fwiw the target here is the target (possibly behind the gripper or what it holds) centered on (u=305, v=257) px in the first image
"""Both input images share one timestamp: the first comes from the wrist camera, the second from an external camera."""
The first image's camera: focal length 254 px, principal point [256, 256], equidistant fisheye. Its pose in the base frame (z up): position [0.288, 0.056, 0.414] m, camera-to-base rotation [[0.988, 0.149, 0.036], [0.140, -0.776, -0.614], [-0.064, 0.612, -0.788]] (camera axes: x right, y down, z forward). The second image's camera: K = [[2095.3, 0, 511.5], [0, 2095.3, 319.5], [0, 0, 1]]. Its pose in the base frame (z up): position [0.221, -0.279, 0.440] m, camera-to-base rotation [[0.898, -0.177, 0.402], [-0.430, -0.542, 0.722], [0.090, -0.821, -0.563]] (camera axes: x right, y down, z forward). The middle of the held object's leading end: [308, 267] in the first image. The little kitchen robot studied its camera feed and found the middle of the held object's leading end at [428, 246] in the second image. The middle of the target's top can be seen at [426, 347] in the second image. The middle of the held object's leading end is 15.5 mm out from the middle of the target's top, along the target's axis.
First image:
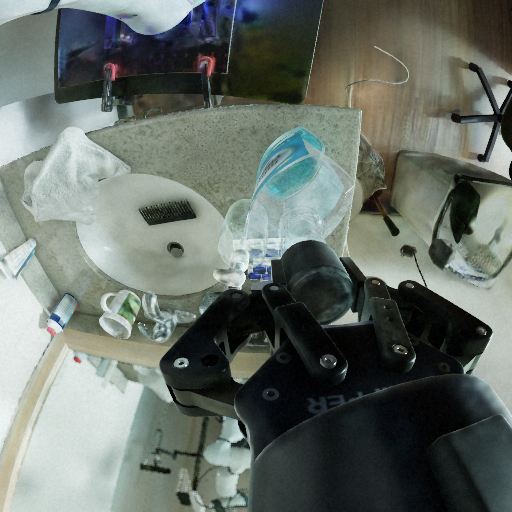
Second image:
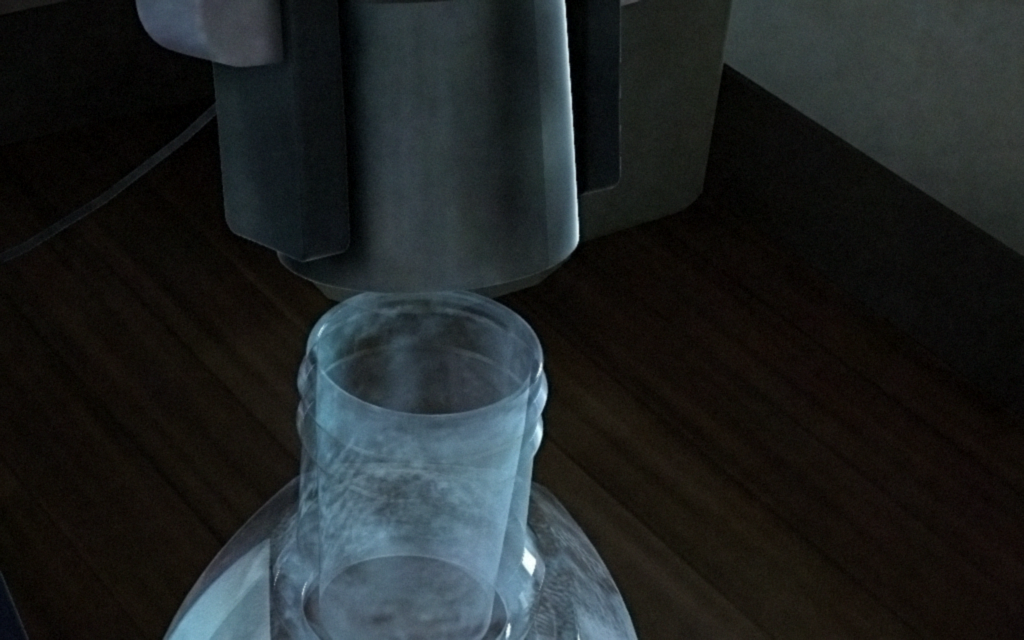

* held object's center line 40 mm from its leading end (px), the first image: [320, 297]
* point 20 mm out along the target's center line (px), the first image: [307, 275]
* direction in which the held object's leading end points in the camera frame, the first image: [0.02, -0.37, 0.93]
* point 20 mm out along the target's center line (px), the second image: [435, 231]
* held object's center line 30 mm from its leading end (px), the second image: [418, 39]
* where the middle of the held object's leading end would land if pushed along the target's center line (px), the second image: [421, 335]
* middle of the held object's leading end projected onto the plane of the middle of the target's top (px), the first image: [306, 254]
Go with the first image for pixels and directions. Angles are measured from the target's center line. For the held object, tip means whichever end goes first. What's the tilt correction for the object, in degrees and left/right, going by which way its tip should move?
6° right
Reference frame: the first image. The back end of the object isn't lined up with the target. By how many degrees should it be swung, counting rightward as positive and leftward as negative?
-6°
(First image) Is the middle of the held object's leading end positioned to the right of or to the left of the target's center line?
right
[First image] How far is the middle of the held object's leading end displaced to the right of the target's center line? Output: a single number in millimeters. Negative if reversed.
1.7
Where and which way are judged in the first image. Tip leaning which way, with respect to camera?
Away from the camera.
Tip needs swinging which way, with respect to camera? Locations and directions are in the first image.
Toward the camera.
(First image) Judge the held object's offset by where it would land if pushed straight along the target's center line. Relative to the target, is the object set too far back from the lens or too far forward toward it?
Too far forward toward the lens, 2.6 mm.
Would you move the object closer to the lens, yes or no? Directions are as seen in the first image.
No
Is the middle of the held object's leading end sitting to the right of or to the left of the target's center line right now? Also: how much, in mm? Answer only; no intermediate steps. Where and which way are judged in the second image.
left, 0.8 mm
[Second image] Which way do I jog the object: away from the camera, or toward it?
toward
